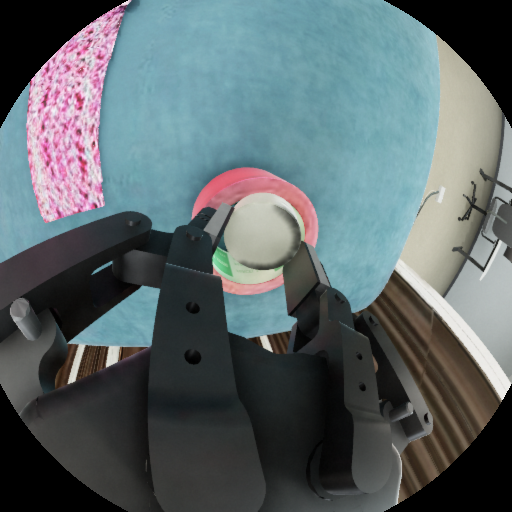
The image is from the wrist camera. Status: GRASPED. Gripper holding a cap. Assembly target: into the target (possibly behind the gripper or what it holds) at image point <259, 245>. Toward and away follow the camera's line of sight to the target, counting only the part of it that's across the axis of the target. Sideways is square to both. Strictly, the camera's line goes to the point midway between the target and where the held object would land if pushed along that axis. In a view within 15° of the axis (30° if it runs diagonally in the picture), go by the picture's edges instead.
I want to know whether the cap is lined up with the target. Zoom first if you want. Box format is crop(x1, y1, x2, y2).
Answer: crop(90, 0, 390, 300)
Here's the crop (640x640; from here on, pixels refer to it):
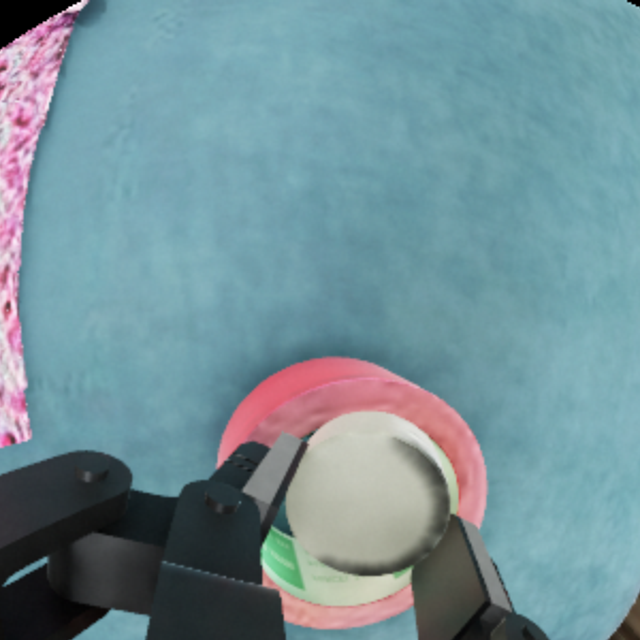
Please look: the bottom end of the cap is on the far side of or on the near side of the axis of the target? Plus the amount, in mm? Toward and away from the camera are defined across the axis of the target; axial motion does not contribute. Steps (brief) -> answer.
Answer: Leading end at (369, 480), target at (361, 523)
Gap along the axis ≈ 17.8 mm
Pushed straight in, it lands at (353, 457)
Its miss has a component of 60.9 px to the near side
Scale that way ≈ 2.62 px/mm
Offset = 60.9 / 2.62 = 23.2 mm
So: 23.2 mm to the near side
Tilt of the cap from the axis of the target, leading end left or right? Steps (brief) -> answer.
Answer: Leading end at (369, 480)
10 mm back along its center line: (368, 496)
If it were straight, that would be at (380, 495)
The difference has a component of 10.7 px left
At about 3.87 px/mm, that's 10.7 / 3.87 = 2.8 mm
Its tail end leans asin(2.8 / 10) = 16° that way, so its leading end points right
So: right
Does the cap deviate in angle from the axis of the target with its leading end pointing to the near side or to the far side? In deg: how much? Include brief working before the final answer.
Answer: Leading end at (369, 480)
10 mm back along its center line: (368, 496)
If it were straight, that would be at (380, 495)
The difference has a component of 4.9 px to the near side
At about 3.28 px/mm, that's 4.9 / 3.28 = 1.5 mm
Its tail end leans asin(1.5 / 10) = 9° that way, so its leading end points to the far side
So: 9 deg to the far side
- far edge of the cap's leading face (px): (399, 536)
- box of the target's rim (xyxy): [250, 417, 459, 607]
